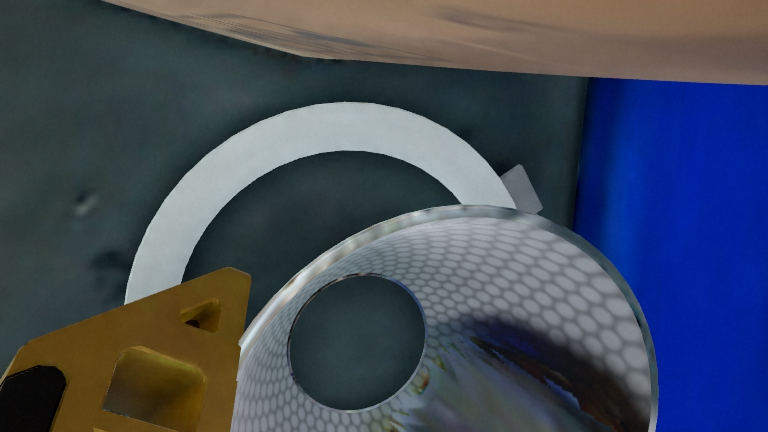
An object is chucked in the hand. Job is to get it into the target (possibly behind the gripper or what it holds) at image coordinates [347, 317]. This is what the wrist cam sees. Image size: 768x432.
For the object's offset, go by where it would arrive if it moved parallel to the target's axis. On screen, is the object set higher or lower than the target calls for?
lower
